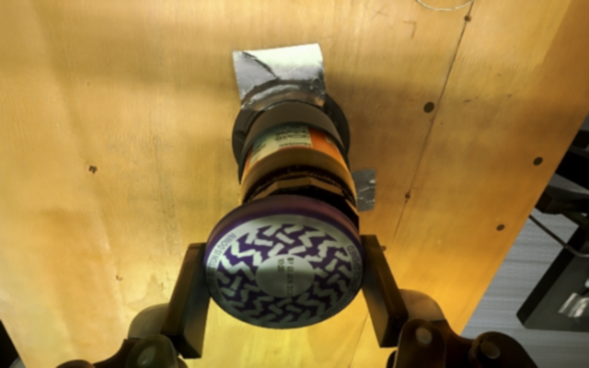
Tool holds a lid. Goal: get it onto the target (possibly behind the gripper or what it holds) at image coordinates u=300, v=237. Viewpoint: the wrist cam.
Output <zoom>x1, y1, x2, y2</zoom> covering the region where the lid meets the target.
<zoom>110, 78, 400, 368</zoom>
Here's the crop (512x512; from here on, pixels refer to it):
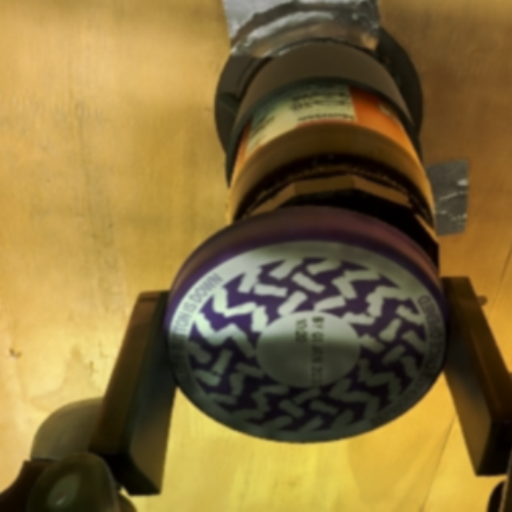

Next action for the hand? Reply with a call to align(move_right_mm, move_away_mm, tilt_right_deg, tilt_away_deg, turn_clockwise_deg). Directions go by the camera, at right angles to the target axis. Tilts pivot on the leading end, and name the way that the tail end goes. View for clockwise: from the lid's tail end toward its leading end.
align(8.1, 4.7, 0, -1, 0)

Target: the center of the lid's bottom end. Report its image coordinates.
[308, 323]

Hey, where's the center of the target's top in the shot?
[336, 281]

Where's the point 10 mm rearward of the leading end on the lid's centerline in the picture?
[308, 355]

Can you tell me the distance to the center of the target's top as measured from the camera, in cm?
14.8 cm

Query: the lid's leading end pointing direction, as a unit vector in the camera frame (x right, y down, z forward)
[-0.04, -0.48, 0.88]

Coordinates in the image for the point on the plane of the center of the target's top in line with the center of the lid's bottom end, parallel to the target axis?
[306, 269]
